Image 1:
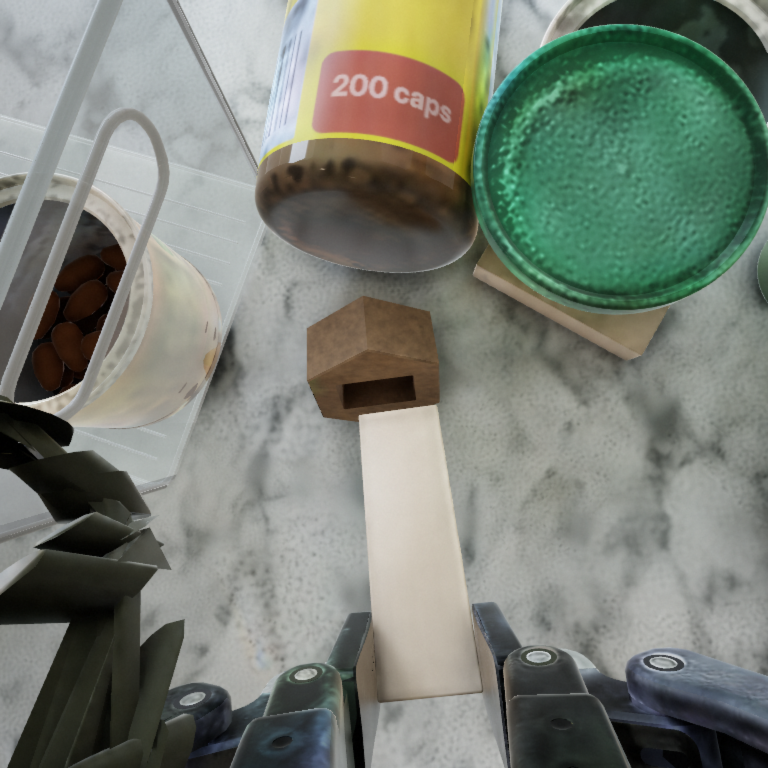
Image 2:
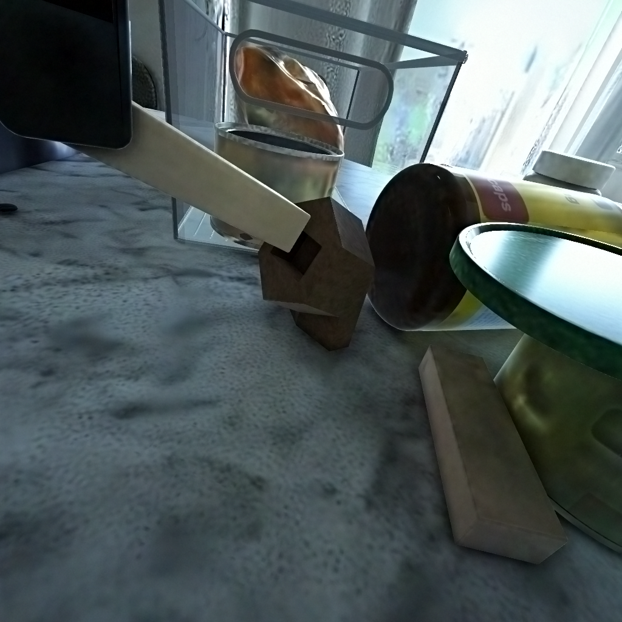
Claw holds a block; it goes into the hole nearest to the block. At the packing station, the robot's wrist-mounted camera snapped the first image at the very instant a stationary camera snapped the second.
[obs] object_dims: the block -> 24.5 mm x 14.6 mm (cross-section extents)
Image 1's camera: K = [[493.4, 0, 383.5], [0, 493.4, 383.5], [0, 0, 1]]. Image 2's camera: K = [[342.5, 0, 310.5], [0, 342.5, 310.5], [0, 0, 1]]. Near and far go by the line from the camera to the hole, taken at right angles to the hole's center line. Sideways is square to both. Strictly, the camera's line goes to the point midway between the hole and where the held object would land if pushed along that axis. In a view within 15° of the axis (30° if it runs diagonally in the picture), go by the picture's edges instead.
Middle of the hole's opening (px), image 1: [377, 393]
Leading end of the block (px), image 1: [399, 419]
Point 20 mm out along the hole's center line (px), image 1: [382, 444]
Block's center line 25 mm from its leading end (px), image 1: [408, 494]
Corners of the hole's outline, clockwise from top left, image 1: [335, 385], [413, 375], [416, 400], [343, 409]
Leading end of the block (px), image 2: [284, 222]
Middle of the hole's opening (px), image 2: [294, 249]
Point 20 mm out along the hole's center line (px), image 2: [256, 230]
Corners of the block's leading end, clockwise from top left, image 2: [279, 193], [312, 216], [289, 253], [260, 226]
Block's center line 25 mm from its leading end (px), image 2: [225, 189]
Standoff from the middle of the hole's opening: 16.3 mm
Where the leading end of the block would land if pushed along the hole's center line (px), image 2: [313, 239]
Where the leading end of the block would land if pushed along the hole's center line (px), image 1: [394, 377]
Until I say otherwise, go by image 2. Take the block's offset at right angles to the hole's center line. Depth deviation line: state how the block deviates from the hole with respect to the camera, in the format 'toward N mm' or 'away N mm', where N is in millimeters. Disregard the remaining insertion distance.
toward 8.1 mm
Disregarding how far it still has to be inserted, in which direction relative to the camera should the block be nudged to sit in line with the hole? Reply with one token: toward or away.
away
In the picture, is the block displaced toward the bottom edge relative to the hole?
No
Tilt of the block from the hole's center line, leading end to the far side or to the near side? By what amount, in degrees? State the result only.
0 degrees
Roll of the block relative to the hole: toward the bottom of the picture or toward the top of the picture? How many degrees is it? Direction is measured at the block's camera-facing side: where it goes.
1 degree up
